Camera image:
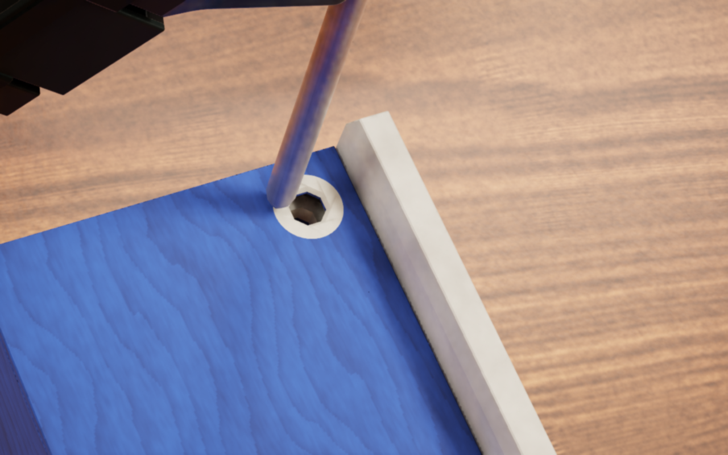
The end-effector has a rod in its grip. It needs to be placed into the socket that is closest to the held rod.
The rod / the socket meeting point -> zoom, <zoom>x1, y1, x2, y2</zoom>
<zoom>190, 60, 380, 250</zoom>
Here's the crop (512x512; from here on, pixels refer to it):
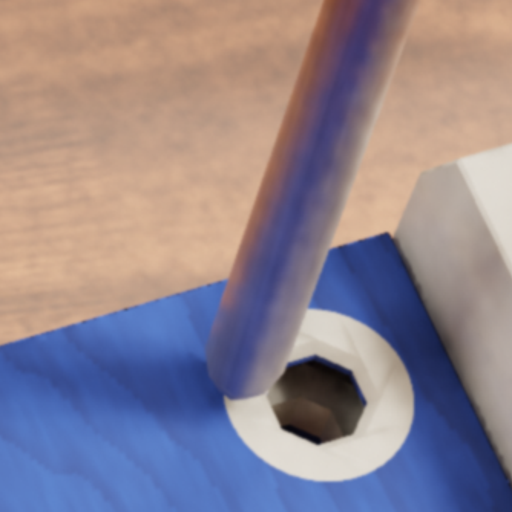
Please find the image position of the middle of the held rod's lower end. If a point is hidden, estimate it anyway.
[235, 385]
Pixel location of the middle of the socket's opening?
[318, 394]
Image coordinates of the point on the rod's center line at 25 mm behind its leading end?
[281, 255]
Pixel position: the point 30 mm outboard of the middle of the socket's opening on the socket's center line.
[385, 238]
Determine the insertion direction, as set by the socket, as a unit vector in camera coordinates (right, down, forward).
[-0.22, 0.45, 0.86]
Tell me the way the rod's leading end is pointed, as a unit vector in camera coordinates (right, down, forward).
[-0.20, 0.45, 0.87]
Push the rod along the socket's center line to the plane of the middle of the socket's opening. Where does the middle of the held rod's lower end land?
[232, 392]
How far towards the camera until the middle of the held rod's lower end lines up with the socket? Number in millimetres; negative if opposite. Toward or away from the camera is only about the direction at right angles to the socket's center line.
-3.3
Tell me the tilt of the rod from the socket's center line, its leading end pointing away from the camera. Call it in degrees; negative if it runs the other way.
1
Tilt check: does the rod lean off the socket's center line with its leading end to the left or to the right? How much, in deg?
1° right
